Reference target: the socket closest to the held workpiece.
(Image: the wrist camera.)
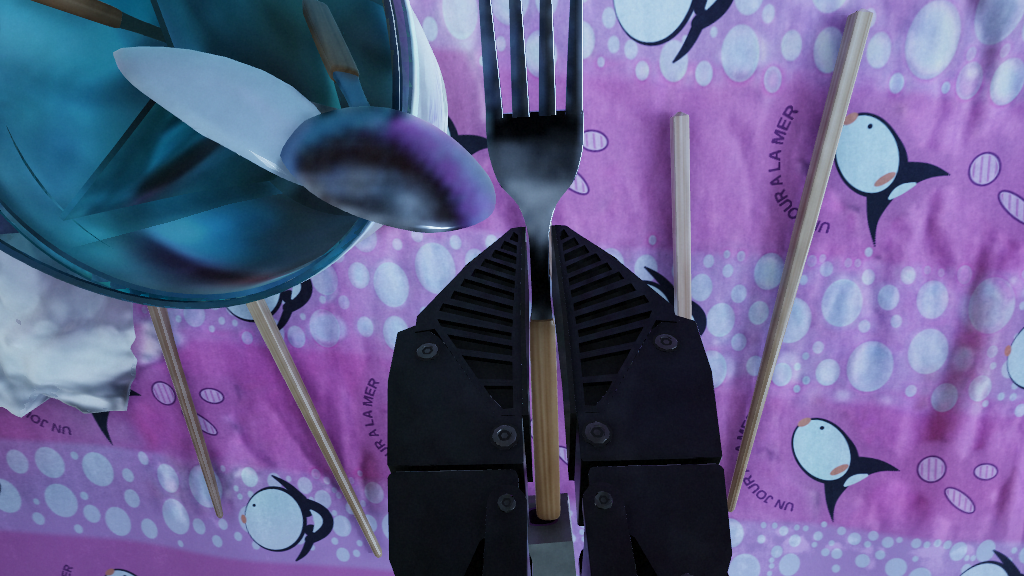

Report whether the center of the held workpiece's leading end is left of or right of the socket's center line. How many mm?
2.9 mm right
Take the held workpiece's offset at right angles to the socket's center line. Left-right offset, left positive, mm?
-2.9 mm
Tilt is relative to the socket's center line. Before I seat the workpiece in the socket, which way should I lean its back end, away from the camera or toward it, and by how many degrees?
Away from the camera, by 6.0 degrees.
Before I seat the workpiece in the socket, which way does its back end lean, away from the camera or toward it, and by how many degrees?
Toward the camera, by 6.0 degrees.
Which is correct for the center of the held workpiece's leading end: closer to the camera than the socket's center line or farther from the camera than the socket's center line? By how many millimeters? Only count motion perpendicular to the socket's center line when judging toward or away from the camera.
0.5 mm closer
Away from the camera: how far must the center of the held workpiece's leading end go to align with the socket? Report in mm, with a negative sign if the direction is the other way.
0.5
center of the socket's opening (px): (541, 516)
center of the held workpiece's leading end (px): (548, 515)
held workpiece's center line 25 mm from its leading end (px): (547, 479)
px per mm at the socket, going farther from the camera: 2.0
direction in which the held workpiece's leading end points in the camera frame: [0.06, 0.84, 0.54]
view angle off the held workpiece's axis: 32.2°
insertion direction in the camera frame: [0.12, 0.89, 0.44]
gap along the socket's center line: 0.5 mm
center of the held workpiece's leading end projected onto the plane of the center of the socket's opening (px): (548, 516)
